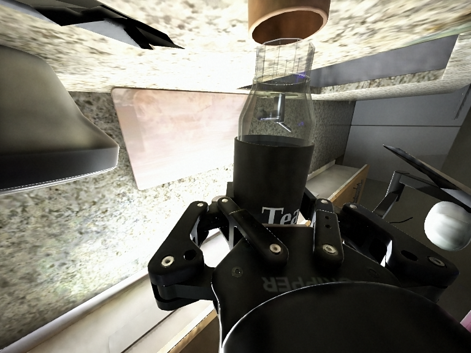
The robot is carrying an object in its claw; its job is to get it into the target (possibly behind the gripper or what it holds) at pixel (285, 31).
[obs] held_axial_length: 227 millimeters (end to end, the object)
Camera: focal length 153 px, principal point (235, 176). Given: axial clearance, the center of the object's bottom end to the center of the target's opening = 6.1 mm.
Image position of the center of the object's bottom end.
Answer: (284, 50)

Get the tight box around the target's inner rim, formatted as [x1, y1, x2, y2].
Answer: [252, 10, 323, 45]

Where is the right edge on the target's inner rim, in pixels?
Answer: (322, 24)

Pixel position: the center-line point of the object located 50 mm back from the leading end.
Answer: (274, 123)

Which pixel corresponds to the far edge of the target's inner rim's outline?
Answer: (284, 44)

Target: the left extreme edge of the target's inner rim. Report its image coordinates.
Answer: (252, 37)

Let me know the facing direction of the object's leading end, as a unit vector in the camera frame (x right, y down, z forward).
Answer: [0.04, -0.93, -0.38]

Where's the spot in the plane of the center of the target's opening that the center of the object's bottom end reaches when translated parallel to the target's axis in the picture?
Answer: (284, 40)

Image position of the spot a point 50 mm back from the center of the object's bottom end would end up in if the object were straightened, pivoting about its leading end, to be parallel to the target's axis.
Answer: (280, 123)

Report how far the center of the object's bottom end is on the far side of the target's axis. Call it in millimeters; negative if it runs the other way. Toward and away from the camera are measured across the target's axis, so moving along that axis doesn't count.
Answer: 13.2

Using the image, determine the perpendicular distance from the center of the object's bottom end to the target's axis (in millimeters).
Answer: 13.2 mm

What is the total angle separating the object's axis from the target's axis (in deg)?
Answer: 5 degrees
